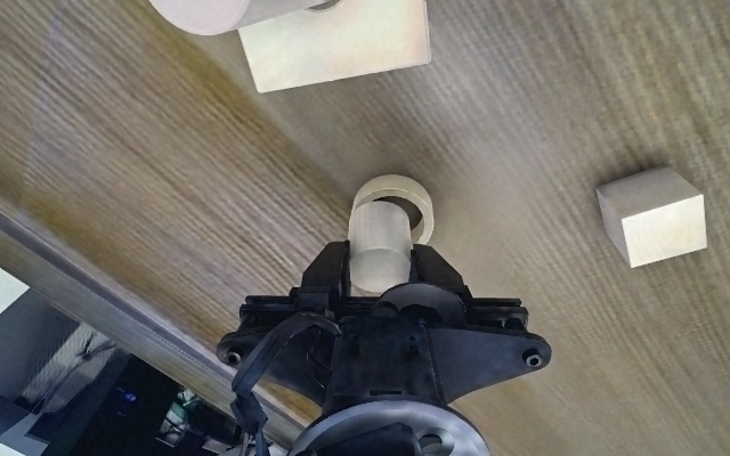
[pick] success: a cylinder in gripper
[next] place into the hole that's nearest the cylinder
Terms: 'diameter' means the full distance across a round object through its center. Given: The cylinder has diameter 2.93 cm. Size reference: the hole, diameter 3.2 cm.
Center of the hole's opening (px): x=391, y=225
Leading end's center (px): x=379, y=224
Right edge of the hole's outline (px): x=424, y=228
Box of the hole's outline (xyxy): [358, 196, 424, 251]
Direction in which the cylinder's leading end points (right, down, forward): [0.02, -0.67, 0.74]
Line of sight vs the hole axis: 33°
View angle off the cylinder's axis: 42°
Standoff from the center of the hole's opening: 4.5 mm
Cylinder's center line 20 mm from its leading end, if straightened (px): x=376, y=248
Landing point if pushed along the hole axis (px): x=379, y=219
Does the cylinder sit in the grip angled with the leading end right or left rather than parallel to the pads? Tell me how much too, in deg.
0°
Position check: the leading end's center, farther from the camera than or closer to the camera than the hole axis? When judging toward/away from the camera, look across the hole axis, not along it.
Closer
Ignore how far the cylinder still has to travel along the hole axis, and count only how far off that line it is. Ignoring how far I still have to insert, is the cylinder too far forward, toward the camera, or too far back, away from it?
It's too far forward.
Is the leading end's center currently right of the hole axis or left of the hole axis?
Left
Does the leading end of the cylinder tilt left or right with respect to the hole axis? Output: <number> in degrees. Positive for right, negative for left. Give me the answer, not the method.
-5
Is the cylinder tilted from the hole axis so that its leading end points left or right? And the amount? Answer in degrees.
5° left
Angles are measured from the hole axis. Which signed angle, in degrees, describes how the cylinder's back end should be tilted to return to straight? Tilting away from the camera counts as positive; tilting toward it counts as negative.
-9°
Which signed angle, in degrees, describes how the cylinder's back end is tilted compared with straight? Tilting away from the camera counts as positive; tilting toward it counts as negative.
+9°
